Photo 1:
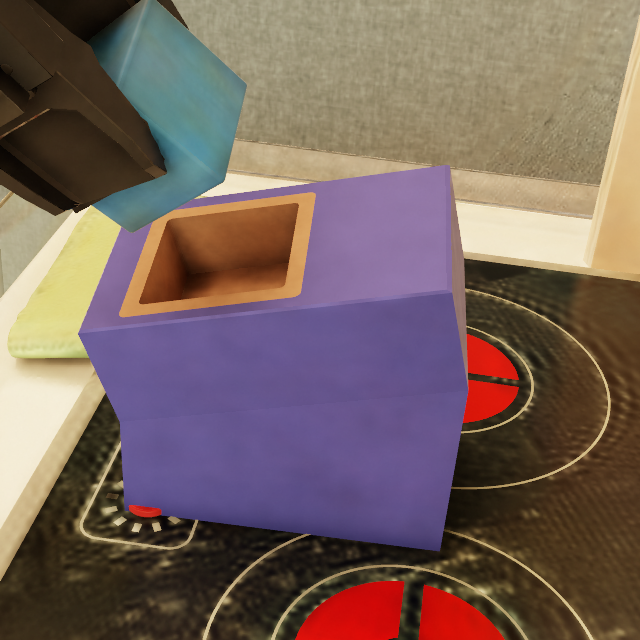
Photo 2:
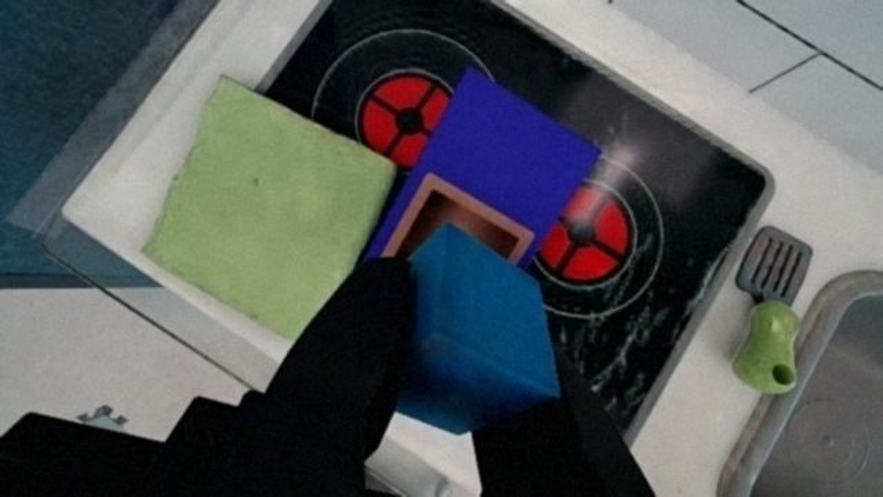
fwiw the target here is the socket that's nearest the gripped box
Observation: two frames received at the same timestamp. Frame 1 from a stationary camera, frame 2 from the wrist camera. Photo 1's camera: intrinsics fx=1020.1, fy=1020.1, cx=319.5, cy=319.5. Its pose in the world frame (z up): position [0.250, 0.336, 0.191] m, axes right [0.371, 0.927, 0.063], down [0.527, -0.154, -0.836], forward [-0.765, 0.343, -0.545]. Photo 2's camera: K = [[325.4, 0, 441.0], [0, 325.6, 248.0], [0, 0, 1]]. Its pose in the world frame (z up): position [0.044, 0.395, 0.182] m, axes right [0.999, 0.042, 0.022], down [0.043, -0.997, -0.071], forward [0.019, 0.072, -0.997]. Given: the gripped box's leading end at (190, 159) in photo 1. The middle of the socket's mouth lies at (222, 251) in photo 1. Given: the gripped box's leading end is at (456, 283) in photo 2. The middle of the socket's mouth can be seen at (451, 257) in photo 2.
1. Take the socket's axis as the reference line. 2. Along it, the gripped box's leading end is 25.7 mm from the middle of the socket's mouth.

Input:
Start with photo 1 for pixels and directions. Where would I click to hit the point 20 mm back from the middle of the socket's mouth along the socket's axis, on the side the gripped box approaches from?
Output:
(198, 180)
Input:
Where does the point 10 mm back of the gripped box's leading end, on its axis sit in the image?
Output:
(156, 132)
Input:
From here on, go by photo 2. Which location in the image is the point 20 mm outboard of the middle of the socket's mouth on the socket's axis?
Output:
(453, 275)
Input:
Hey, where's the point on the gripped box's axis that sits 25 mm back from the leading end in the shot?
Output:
(450, 375)
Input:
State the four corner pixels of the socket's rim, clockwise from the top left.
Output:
(432, 187), (520, 239), (467, 321), (382, 276)
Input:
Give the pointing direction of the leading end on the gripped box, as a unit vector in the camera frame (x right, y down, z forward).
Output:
[0.08, -0.67, 0.74]
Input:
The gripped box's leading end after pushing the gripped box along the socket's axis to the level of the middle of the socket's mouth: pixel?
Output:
(452, 258)
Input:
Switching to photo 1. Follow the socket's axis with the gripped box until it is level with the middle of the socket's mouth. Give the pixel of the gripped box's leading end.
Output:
(221, 252)
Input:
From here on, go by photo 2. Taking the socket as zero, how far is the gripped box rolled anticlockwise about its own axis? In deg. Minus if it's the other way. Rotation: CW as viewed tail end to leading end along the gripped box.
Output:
-9
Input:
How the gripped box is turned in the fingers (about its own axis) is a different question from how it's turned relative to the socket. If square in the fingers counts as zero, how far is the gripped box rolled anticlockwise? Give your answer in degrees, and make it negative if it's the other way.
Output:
-8
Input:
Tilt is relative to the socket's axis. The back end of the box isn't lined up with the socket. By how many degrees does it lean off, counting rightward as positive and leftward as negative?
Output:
-5°
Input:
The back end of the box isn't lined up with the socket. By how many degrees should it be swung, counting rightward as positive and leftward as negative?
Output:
+5°
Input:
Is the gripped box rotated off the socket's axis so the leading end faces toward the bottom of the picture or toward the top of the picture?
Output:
up
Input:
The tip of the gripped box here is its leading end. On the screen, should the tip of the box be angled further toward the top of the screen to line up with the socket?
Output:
No
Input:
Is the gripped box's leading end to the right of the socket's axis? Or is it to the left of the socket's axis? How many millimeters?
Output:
right, 0.5 mm
